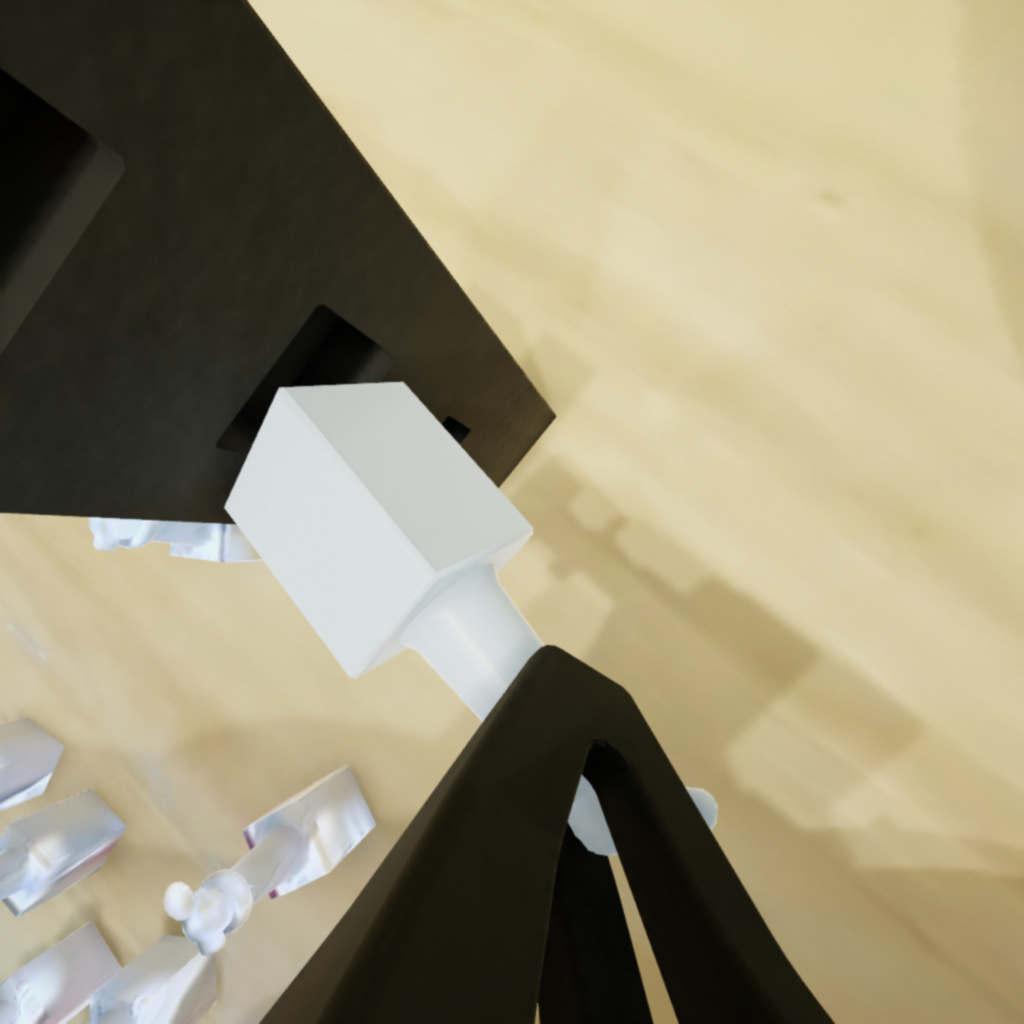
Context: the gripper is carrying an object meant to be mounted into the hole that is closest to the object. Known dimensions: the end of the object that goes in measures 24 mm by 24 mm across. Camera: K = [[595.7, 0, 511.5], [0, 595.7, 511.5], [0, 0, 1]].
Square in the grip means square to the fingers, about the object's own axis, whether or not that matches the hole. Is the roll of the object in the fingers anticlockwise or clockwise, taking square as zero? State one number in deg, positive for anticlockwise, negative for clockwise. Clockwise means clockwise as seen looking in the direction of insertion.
+4.7
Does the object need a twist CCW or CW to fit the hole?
It needs a 24.3° twist CW.
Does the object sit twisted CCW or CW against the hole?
It sits twisted 24.3° CCW.
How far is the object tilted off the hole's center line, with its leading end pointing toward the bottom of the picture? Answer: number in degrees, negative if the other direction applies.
-7.7
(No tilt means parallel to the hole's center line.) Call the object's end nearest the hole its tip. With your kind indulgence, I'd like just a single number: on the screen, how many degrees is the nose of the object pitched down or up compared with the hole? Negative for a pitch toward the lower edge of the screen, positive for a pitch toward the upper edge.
+7.7°
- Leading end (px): (315, 440)
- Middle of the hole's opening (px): (315, 397)
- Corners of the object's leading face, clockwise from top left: (276, 383), (403, 378), (343, 480), (220, 507)
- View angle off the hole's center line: 57.4°
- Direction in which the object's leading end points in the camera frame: [-0.65, -0.73, 0.23]
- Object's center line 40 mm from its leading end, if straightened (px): (507, 614)
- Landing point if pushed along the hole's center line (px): (294, 420)
